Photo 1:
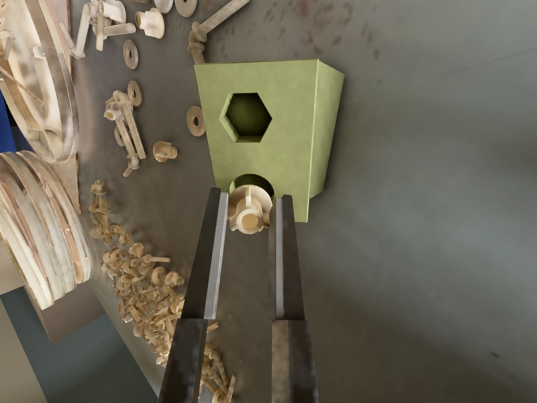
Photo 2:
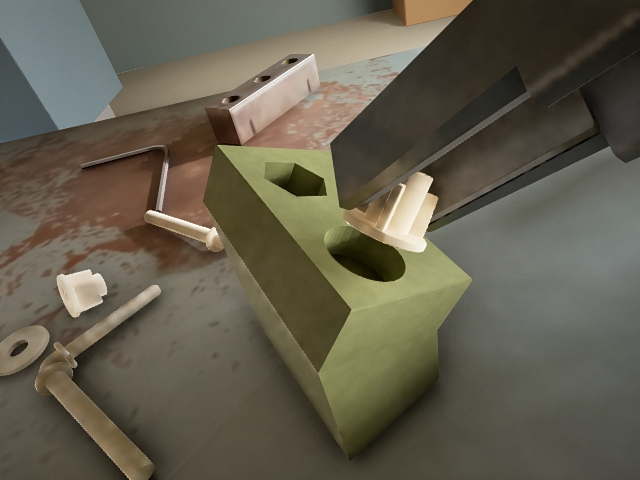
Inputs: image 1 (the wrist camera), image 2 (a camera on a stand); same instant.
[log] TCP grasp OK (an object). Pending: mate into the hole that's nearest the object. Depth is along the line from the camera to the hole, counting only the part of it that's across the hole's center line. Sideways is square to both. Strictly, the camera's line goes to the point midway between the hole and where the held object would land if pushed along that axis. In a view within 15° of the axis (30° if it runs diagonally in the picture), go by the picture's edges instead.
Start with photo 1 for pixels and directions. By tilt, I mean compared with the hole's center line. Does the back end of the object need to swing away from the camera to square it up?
Yes
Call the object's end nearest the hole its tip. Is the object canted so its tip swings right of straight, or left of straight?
Left
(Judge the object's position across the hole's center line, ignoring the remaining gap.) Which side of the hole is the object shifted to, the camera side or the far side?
The far side, 2 mm.
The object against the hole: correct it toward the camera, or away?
toward the camera
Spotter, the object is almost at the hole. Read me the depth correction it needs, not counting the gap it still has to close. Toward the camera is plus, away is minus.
+2 mm
